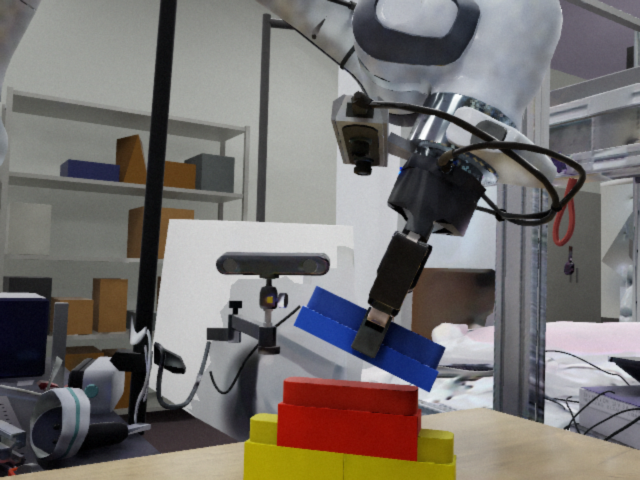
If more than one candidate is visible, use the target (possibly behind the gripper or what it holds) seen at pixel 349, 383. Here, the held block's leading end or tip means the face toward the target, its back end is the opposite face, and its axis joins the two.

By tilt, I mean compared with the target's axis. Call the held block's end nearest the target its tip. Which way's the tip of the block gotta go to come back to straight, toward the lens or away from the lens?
Away
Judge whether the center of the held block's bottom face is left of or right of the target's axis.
right
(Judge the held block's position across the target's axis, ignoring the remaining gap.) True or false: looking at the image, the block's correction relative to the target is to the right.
False
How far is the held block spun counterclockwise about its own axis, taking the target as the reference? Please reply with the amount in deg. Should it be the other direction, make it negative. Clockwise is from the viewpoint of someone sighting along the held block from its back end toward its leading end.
8
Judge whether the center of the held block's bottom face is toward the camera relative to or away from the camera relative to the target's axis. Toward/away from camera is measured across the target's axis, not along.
toward
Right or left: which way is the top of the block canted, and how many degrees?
Right, 24 degrees
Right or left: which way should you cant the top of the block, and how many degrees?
Left, 24 degrees
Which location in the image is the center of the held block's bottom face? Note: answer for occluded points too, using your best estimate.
(360, 357)
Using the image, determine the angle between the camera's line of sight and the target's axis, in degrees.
79
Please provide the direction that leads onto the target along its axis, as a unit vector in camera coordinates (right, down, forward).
[-0.02, 1.00, -0.05]
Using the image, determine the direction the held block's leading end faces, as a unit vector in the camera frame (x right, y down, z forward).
[-0.43, 0.90, -0.07]
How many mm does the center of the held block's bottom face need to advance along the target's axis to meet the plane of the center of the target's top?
27.7 mm
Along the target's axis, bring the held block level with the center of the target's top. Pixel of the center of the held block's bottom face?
(360, 389)
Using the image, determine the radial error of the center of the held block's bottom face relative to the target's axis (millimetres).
27.2
